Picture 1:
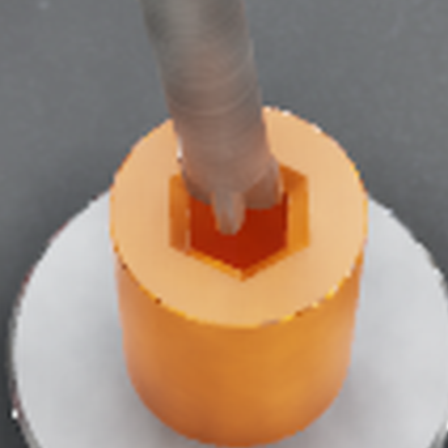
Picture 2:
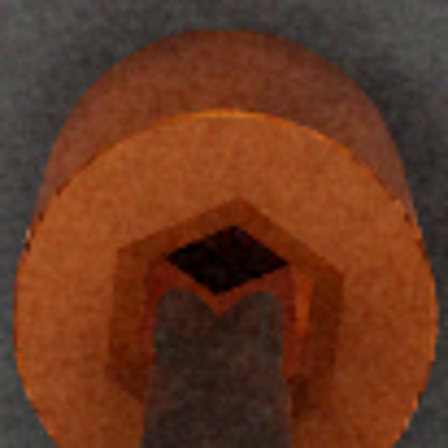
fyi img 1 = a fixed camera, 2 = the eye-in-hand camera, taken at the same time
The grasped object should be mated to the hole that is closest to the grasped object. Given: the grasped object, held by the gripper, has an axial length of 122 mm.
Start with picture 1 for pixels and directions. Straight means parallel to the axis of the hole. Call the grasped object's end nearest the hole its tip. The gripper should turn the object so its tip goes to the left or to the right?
So the tip goes to the left.
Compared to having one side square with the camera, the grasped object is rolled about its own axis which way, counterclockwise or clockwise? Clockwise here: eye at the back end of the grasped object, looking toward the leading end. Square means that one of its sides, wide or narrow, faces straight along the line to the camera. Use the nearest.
Counterclockwise
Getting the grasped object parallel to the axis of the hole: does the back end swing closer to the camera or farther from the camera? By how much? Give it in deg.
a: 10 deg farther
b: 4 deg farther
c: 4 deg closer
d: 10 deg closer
b
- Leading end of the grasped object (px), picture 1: [236, 200]
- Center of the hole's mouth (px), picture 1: [239, 211]
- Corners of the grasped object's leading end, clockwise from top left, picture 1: [187, 195], [244, 156], [285, 205], [229, 244]
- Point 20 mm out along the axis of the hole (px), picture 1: [240, 105]
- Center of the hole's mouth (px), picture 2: [224, 326]
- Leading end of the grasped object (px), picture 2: [218, 335]
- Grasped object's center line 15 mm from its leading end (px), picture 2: [216, 434]
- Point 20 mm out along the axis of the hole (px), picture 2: [224, 418]
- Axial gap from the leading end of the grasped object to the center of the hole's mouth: 2 mm
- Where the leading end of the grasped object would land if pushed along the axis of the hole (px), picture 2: [218, 328]
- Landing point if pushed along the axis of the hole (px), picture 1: [236, 209]
